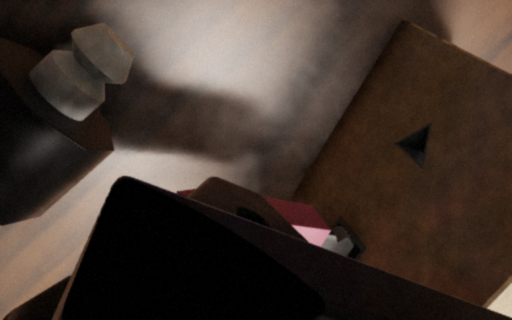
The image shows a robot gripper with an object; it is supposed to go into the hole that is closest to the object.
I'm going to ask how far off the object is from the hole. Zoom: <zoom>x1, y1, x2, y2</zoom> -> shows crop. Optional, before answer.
<zoom>280, 140, 460, 320</zoom>
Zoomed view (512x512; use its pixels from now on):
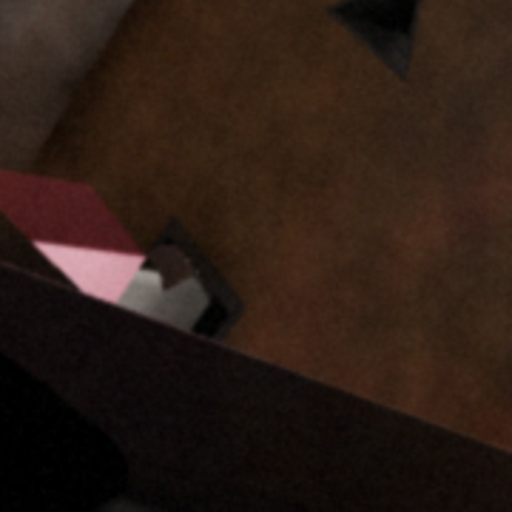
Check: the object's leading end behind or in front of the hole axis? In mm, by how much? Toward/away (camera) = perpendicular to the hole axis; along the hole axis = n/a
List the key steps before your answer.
Leading end at [182, 310], hole at [146, 345]
Gap along the axis ≈ 2.2 mm
Pushed straight in, it lands at [196, 312]
Its miss has a component of 47.9 px toward the viewer
Scale that way ≈ 6.79 px/mm
Offset = 47.9 / 6.79 = 7.1 mm
Answer: 7.1 mm in front
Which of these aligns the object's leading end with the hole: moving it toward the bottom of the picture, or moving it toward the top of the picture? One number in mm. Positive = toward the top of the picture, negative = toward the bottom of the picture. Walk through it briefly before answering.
Leading end at [182, 310], hole at [146, 345]
Gap along the axis ≈ 2.2 mm
Pushed straight in, it lands at [196, 312]
Its miss has a component of 38.8 px toward the top of the picture
Scale that way ≈ 9.47 px/mm
Offset = 38.8 / 9.47 = 4.1 mm
Answer: -4.1
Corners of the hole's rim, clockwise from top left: [169, 234], [229, 314], [123, 457], [72, 372]
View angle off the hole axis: 45°
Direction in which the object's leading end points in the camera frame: [0.81, 0.19, 0.56]
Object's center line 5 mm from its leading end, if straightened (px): [147, 306]
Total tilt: 1°
